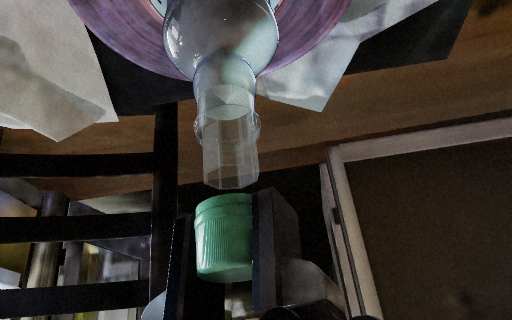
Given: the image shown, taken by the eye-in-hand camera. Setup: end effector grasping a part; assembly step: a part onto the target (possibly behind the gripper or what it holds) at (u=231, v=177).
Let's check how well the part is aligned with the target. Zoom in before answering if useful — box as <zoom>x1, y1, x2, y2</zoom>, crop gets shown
<zoom>130, 120, 310, 300</zoom>
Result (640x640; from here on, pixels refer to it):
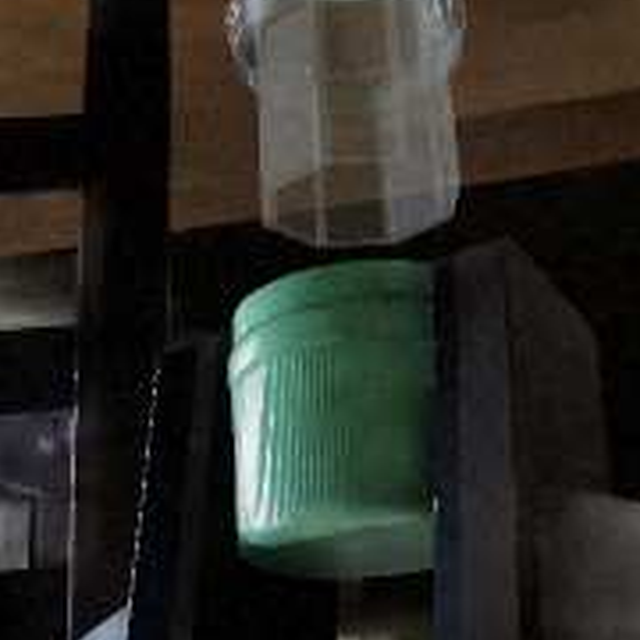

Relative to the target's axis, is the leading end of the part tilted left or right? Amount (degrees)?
1 deg left

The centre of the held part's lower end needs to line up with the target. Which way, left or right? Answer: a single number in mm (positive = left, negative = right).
-0.6

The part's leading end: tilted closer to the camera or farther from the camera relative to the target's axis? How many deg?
0 deg

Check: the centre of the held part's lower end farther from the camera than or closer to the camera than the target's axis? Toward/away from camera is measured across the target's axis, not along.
Farther

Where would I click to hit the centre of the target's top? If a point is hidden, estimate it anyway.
[359, 204]

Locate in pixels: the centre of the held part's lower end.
[361, 313]

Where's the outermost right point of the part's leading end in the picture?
[488, 302]

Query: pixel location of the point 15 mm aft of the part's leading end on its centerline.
[373, 464]

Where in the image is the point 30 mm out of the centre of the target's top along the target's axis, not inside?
[381, 510]

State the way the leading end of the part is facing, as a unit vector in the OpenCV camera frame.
[-0.11, -0.86, 0.50]

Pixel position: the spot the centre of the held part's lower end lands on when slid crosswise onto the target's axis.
[366, 293]

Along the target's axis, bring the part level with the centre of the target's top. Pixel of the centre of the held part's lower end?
[355, 226]
